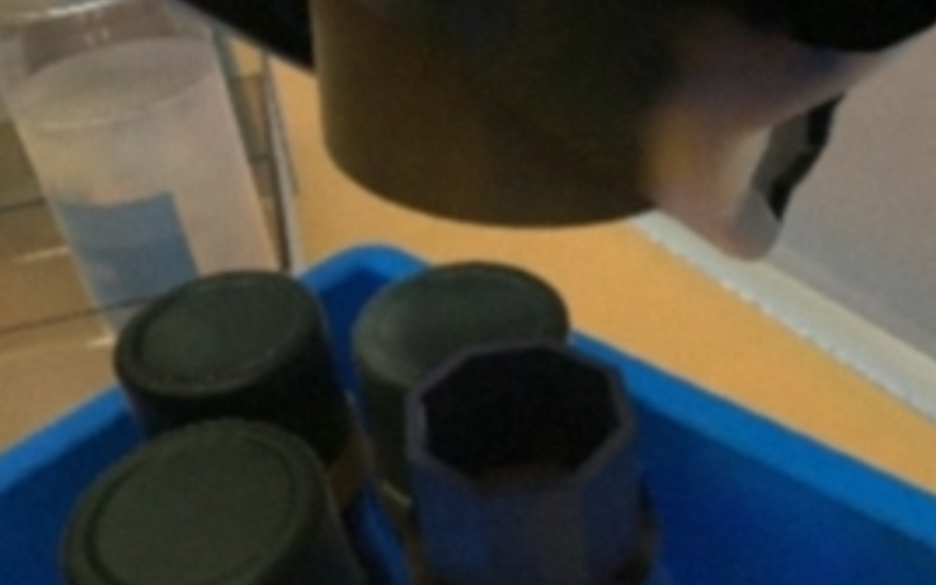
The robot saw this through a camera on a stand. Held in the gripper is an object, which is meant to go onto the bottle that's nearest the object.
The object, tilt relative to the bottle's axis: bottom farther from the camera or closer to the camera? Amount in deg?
1 deg closer

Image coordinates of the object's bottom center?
(520, 131)

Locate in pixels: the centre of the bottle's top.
(517, 410)

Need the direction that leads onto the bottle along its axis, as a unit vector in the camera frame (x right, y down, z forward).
[0.11, 0.79, 0.61]

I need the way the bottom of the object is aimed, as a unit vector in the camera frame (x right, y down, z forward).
[-0.01, 0.80, 0.60]

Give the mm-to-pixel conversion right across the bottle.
11.4

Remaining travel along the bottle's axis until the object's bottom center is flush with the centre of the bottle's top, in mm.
27.0 mm

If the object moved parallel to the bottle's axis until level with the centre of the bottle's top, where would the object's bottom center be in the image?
(543, 419)
